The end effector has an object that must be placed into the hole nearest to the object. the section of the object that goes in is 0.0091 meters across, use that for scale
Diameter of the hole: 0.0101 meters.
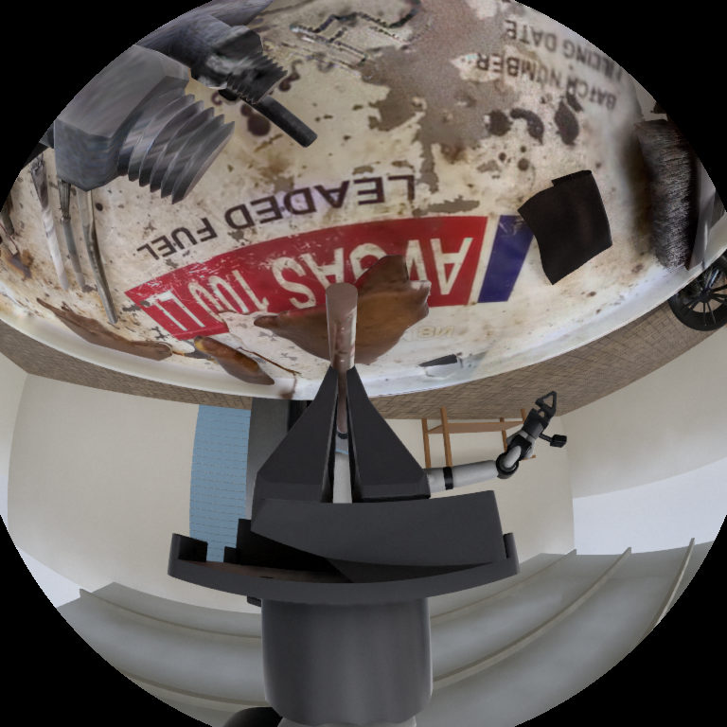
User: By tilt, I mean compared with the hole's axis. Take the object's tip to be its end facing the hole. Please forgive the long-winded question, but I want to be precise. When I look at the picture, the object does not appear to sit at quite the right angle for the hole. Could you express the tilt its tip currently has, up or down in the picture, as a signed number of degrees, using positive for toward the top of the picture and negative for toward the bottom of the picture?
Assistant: -14°
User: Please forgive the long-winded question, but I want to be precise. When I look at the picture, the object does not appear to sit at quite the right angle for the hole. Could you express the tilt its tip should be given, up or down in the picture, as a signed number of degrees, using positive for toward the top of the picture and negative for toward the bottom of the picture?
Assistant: +14°
